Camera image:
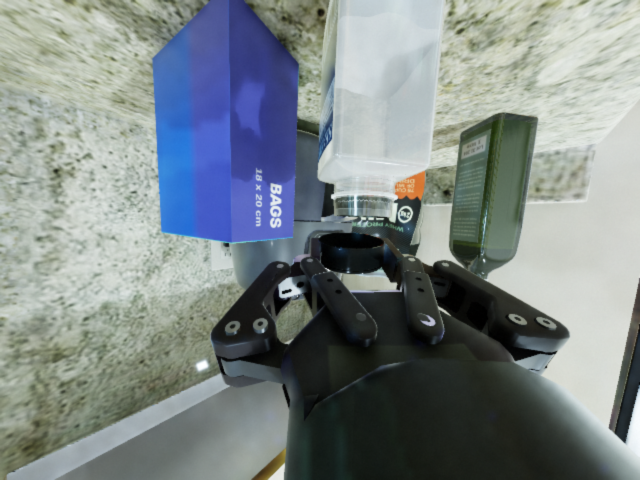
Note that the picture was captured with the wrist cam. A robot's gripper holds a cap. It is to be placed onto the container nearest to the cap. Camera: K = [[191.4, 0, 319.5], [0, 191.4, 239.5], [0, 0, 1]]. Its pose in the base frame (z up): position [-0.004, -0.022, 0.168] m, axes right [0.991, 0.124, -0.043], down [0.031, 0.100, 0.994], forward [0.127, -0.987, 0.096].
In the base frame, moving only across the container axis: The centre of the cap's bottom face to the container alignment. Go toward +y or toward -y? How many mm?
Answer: Hard to tell from this view: probably between 13.0 mm -y and 2.0 mm -y. I'd look again from closer, or from another side.
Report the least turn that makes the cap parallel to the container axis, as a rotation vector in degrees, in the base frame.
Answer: [-9, -3, 0]
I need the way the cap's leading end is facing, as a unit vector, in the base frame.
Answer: [-0.05, 0.16, -0.99]
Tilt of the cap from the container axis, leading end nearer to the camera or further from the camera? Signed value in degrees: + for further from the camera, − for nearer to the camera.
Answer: -10
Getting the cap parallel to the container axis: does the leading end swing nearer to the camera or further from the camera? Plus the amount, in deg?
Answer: Further, 10 degrees
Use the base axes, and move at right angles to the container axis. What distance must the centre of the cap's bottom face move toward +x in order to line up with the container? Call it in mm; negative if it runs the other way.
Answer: 11.3
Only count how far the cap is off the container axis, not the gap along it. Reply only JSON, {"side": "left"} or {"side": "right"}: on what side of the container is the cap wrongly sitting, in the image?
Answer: {"side": "left"}
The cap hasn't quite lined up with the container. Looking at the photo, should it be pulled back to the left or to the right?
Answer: It should be pulled back to the right.
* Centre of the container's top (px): [361, 216]
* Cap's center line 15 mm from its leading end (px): [349, 256]
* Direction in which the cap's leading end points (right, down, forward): [0.01, -0.97, -0.26]
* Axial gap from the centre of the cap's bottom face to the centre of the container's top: 19.6 mm
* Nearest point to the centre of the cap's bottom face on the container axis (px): [360, 239]
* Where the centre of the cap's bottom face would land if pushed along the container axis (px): [352, 215]
